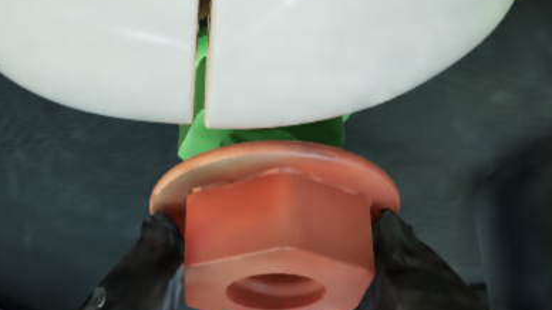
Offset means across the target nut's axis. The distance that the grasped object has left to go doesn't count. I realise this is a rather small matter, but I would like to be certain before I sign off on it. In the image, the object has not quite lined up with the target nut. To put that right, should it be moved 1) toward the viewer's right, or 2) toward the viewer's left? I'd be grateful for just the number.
2

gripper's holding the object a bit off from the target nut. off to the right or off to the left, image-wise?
to the right

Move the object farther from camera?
Yes

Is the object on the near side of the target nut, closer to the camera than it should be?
Yes

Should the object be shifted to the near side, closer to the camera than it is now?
No
